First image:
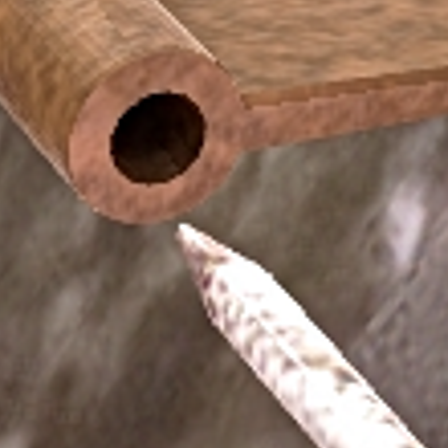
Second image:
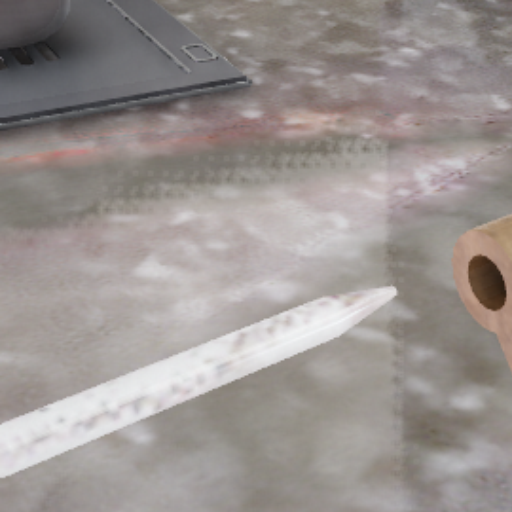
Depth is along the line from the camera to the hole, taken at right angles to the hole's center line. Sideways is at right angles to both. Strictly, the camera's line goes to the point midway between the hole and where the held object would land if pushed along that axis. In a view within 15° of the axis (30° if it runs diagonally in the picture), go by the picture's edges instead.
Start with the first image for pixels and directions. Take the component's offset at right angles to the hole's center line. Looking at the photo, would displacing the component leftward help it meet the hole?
No
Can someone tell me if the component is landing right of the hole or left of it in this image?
It's landing left of it.
